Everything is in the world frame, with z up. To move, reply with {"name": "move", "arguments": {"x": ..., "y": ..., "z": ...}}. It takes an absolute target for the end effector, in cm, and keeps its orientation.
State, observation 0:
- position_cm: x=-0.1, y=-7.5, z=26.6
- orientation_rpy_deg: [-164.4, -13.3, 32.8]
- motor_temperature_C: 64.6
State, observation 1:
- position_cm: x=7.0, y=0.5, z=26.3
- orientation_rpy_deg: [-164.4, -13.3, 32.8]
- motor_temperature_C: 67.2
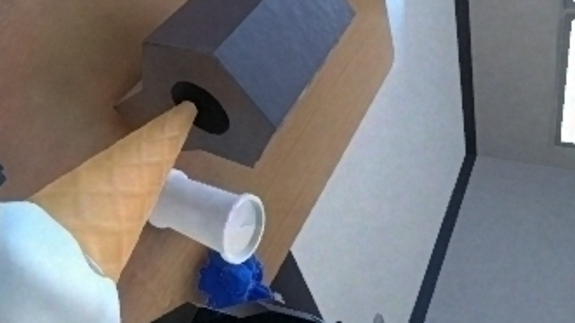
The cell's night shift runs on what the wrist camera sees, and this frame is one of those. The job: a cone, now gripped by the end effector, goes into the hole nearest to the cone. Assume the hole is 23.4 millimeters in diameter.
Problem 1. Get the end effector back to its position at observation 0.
{"name": "move", "arguments": {"x": -0.1, "y": -7.5, "z": 26.6}}
